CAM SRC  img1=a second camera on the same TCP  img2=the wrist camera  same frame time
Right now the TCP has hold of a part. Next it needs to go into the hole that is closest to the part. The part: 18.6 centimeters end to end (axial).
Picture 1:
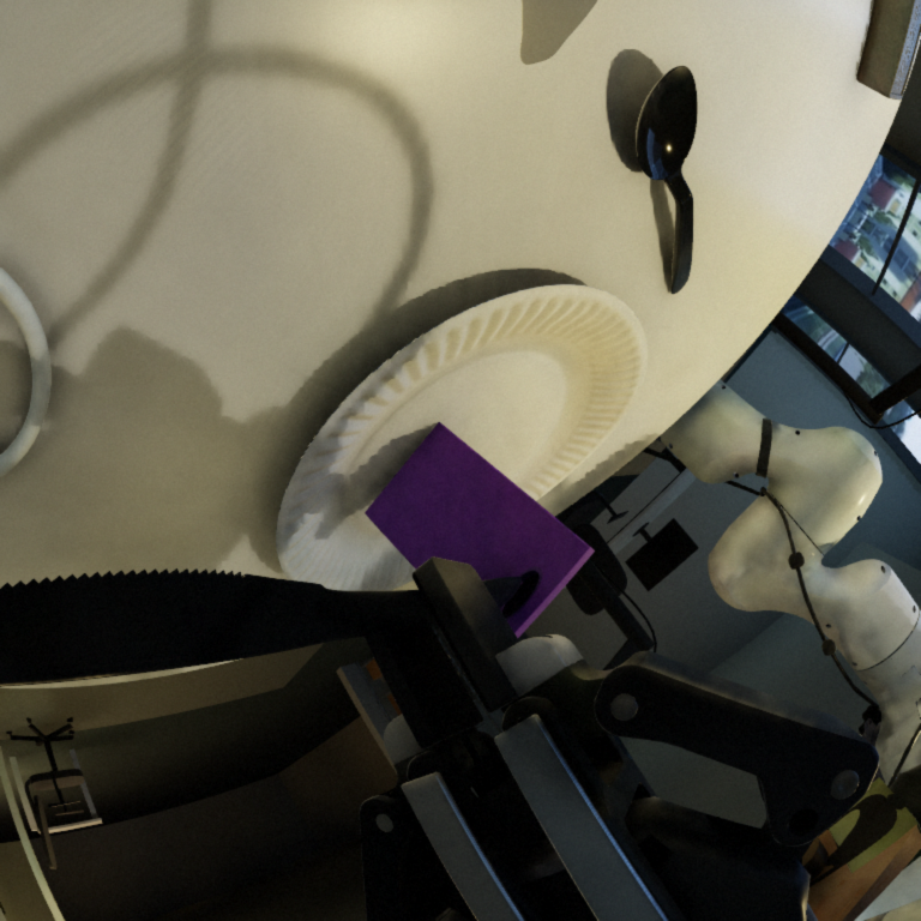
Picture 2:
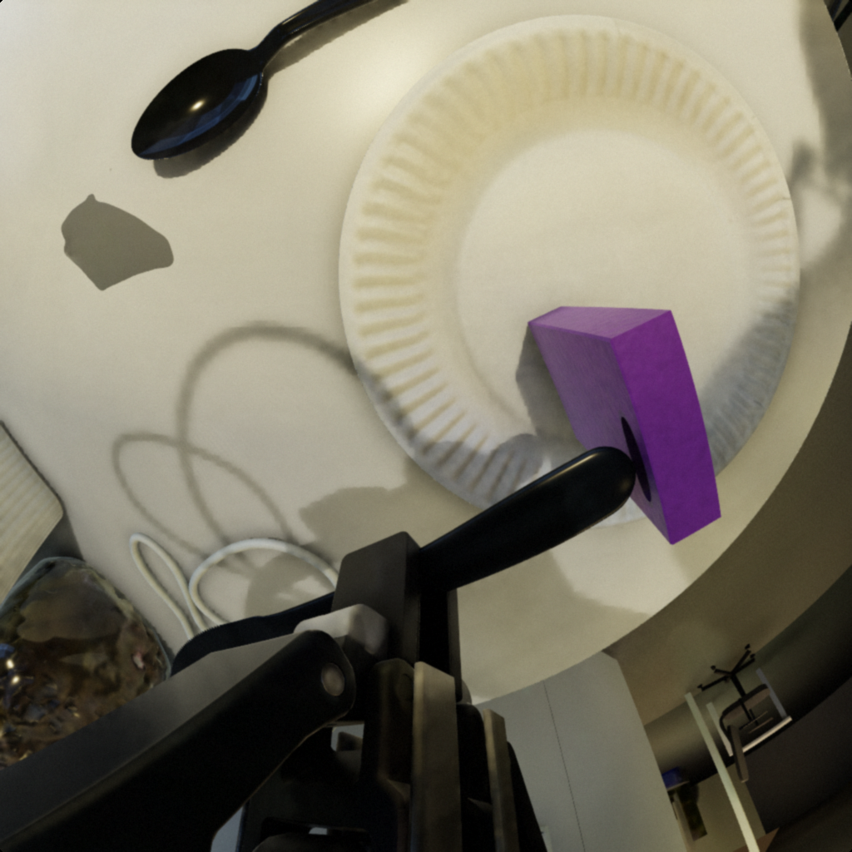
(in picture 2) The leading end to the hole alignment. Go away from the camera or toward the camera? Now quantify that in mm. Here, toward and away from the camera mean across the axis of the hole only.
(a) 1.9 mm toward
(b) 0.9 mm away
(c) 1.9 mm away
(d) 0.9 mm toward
a
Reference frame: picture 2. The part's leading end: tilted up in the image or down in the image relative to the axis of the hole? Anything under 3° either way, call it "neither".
Up
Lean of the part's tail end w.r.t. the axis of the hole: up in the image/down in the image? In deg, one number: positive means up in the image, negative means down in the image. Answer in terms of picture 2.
-4.6
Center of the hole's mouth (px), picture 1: (515, 596)
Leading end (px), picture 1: (510, 595)
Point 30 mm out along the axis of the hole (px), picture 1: (491, 595)
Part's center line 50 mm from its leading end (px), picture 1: (457, 605)
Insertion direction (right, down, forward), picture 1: [0.38, 0.28, 0.88]
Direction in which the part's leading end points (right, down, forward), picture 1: [0.41, 0.21, 0.89]
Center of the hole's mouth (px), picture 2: (637, 461)
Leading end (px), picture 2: (632, 463)
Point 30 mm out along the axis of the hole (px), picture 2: (529, 513)
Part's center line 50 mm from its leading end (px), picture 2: (461, 559)
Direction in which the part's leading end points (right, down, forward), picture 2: [0.85, -0.50, -0.16]
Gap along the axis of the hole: 0.9 mm
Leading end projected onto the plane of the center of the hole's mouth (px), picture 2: (635, 462)
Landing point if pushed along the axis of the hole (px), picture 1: (511, 595)
